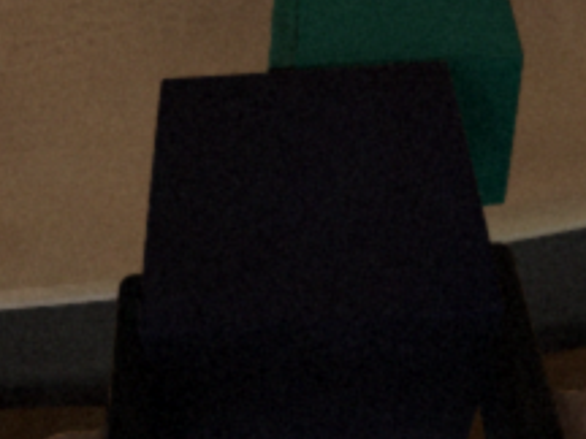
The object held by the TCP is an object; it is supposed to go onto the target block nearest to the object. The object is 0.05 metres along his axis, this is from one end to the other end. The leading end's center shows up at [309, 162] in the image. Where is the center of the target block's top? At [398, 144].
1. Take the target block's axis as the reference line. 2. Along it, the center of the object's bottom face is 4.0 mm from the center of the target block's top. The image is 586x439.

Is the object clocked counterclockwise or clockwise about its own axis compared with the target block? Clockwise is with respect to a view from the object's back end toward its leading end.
clockwise
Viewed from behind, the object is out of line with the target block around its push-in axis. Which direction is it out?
Clockwise
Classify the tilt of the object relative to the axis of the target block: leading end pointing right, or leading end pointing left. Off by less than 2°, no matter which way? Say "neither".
left
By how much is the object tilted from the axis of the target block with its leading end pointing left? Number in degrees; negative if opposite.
+3
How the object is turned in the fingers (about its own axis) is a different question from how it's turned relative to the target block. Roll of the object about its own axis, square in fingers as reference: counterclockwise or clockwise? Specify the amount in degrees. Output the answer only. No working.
2° clockwise
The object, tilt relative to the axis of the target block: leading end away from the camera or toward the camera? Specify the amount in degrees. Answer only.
1° away
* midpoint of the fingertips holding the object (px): [317, 276]
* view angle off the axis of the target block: 49°
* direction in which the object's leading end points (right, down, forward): [-0.07, -0.67, 0.74]
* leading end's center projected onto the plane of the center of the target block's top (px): [310, 147]
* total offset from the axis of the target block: 17.1 mm
